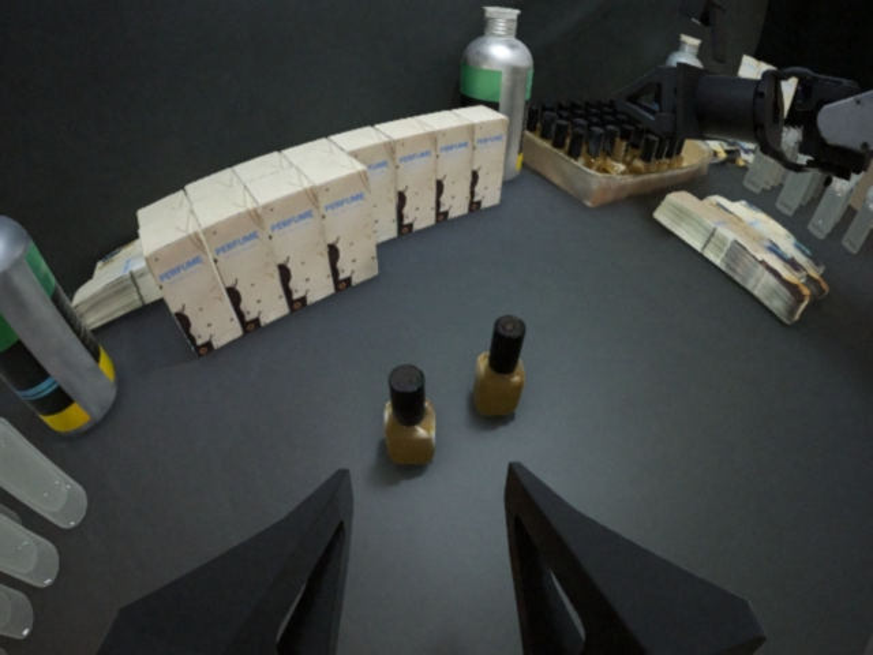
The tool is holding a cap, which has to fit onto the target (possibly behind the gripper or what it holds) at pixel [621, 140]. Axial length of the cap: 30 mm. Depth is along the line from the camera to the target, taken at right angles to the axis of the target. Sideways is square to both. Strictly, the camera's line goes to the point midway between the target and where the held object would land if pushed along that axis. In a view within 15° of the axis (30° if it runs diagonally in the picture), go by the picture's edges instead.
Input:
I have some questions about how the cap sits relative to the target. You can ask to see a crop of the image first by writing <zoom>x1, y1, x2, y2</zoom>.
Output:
<zoom>560, 60, 700, 200</zoom>
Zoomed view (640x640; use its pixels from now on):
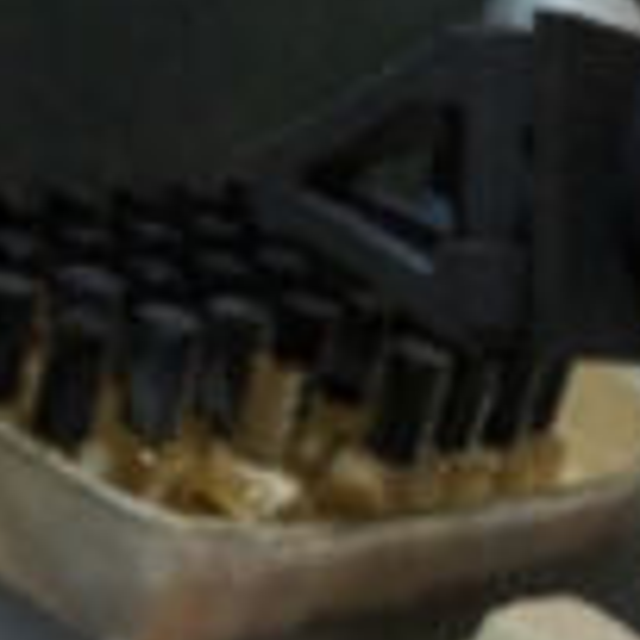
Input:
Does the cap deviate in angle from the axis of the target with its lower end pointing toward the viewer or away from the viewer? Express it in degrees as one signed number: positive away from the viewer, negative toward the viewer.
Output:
-7
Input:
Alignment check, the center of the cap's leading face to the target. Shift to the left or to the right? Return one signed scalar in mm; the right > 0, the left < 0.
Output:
0
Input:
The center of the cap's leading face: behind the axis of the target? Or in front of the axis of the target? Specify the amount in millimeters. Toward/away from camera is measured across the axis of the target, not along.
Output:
Hard to tell from this view: probably between 5 mm in front and 16 mm behind. A closer look or another angle would help.
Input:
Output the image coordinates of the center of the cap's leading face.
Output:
[307, 249]
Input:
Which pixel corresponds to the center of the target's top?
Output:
[279, 364]
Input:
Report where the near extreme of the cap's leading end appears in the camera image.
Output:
[306, 254]
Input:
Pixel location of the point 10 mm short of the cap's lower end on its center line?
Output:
[315, 208]
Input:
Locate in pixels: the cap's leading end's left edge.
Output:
[273, 241]
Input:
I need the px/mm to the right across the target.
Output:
4.3
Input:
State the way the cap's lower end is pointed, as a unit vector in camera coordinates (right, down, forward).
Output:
[-0.03, 0.76, 0.65]
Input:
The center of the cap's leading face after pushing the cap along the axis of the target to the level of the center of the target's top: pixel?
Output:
[279, 364]
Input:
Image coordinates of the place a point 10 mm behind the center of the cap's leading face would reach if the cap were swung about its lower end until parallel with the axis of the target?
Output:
[316, 209]
